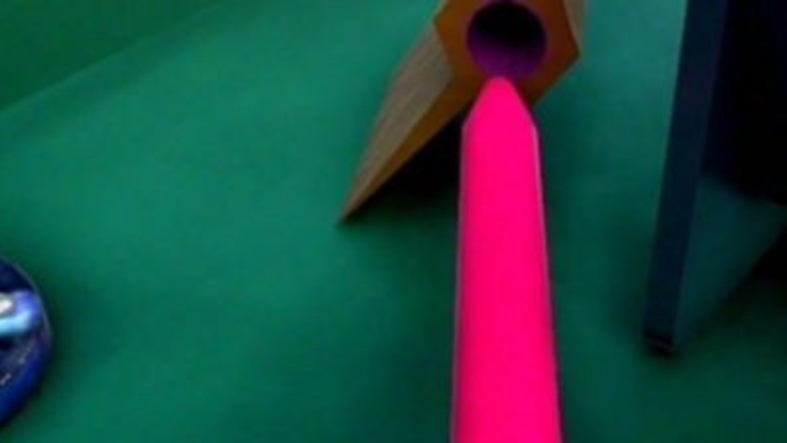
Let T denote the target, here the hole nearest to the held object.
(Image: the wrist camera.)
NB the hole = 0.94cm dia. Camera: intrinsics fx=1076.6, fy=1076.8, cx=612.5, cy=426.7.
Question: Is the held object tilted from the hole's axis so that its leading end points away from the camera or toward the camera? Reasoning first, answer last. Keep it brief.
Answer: If it were straight, the held object would be seen about 26° from end-on
It's seen about 24° from end-on
Its rear end leans 26 - 24 = 2° toward the camera, so its leading end points away from the camera
So: Away

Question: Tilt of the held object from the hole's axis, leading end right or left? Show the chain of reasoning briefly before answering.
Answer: Leading end at (498, 93)
50 mm back along its center line: (503, 343)
If it were straight, that would be at (445, 354)
The difference has a component of 54.9 px right
At about 11.85 px/mm, that's 54.9 / 11.85 = 4.6 mm
Its rear end leans asin(4.6 / 50) = 5° that way, so its leading end points left
So: Left

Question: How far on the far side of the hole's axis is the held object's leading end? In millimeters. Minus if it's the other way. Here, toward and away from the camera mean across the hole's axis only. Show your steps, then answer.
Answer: Leading end at (498, 93), hole at (506, 40)
Gap along the axis ≈ 1.7 mm
Pushed straight in, it lands at (499, 86)
Its miss has a component of 46.6 px away from the camera
Scale that way ≈ 7.99 px/mm
Offset = 46.6 / 7.99 = 5.8 mm
So: 5.8

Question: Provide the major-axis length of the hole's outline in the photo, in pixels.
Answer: 82

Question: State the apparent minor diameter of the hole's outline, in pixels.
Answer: 75

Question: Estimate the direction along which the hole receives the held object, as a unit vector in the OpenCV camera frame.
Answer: [0.01, -0.67, 0.74]

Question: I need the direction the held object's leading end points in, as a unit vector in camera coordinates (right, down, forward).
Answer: [-0.09, -0.66, 0.75]

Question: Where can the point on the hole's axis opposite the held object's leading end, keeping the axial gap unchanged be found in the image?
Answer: (505, 46)
